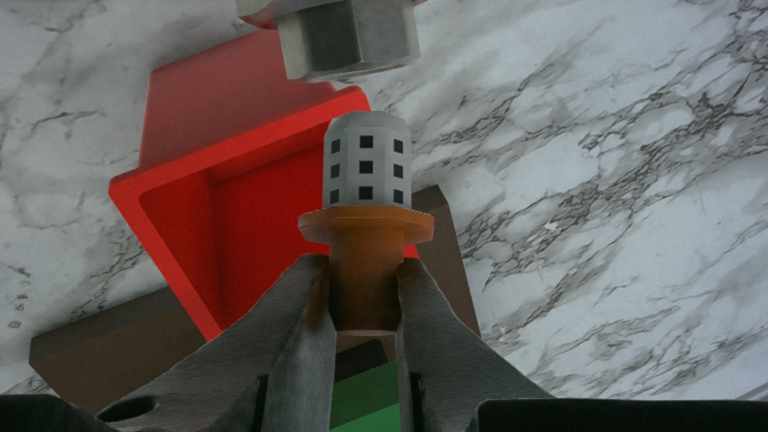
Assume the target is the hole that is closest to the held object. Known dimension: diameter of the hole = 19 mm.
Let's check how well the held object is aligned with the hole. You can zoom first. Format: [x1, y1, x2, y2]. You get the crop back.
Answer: [240, 30, 620, 410]
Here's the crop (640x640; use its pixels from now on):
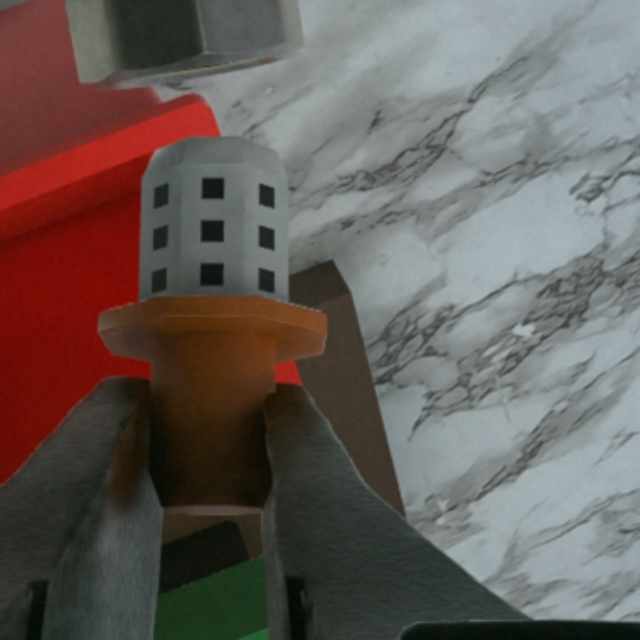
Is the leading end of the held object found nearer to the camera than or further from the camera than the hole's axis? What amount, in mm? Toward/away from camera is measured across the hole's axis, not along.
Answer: Can't tell exactly from this view: probably between 15.0 mm nearer and 0.0 mm. I'd look again from closer, or from another side.
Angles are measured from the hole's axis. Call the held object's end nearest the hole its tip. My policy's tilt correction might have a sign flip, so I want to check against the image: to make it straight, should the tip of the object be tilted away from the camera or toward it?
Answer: The tip should be tilted toward the camera.
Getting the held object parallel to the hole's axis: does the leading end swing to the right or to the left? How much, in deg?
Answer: 10 deg left
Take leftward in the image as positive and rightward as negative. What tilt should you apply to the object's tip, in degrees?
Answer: 10°
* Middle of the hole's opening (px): (195, 72)
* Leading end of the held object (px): (216, 157)
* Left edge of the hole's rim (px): (117, 86)
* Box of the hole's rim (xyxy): [117, 58, 271, 86]
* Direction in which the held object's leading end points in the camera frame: [0.01, -0.97, 0.25]
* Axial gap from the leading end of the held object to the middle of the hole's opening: 10.5 mm
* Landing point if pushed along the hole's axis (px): (201, 69)
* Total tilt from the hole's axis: 24 deg
